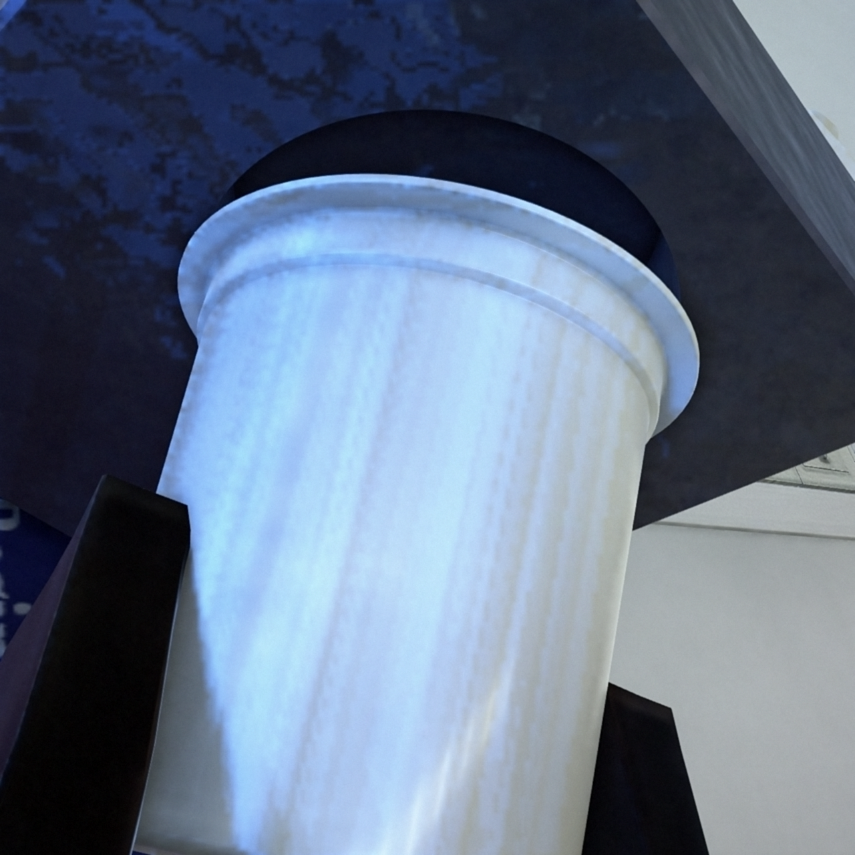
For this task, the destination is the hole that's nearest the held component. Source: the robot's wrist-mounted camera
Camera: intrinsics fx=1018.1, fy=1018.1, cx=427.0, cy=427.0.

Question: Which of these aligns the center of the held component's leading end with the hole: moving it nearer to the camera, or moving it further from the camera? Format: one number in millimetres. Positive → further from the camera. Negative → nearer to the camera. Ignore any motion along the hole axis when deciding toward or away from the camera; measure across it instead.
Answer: 5.6

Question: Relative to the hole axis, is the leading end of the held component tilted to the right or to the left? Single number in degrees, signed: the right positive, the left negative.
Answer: 5

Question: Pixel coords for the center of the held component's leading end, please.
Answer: (432, 347)

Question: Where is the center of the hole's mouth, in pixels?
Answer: (433, 324)

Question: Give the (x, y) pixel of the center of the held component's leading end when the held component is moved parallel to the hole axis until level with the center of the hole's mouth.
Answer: (440, 283)

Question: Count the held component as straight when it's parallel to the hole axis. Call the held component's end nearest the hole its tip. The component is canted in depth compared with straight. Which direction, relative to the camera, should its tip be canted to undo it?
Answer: Away from the camera

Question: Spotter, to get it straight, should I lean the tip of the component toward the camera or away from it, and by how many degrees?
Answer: Away from the camera, 16°

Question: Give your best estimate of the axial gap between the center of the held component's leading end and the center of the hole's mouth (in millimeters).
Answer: 9.2 mm

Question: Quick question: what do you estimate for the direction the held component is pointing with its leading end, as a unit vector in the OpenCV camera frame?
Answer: [0.20, -0.88, 0.43]
